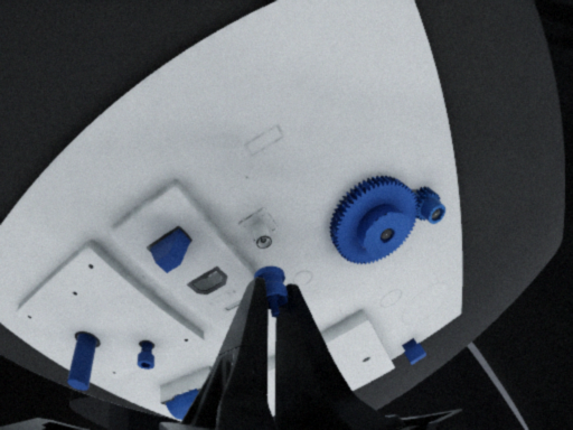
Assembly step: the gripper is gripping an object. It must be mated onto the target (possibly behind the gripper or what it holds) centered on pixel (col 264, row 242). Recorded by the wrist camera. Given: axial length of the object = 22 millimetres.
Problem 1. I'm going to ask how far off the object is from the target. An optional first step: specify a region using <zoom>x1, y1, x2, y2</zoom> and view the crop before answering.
<zoom>220, 220, 350, 350</zoom>
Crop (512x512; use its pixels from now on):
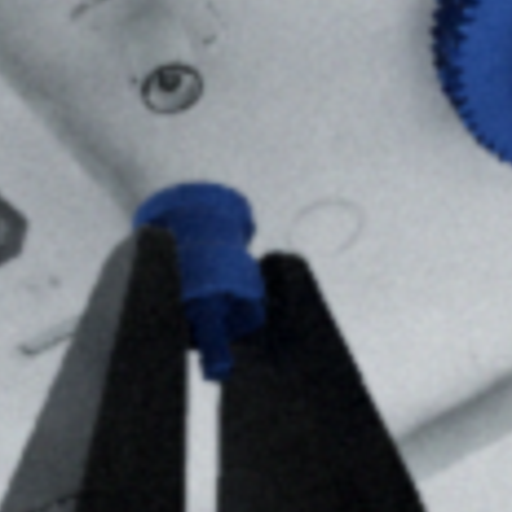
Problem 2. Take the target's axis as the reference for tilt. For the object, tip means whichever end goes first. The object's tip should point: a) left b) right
a
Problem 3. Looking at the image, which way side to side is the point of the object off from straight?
Right
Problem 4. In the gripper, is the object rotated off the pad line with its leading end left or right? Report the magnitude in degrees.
0 deg
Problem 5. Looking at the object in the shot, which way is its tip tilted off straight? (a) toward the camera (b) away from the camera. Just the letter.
a
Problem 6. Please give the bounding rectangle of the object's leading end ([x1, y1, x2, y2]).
[130, 178, 251, 254]
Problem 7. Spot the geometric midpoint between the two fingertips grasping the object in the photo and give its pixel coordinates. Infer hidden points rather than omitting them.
[193, 251]
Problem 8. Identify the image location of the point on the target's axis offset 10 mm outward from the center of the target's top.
[188, 135]
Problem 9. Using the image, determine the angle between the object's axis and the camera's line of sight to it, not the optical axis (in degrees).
52 deg
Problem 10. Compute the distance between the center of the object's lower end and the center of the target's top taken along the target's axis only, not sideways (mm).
22.8 mm
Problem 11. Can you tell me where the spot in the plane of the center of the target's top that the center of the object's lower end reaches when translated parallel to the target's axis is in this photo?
[156, 107]
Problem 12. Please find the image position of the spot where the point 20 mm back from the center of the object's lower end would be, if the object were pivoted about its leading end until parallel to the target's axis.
[230, 338]
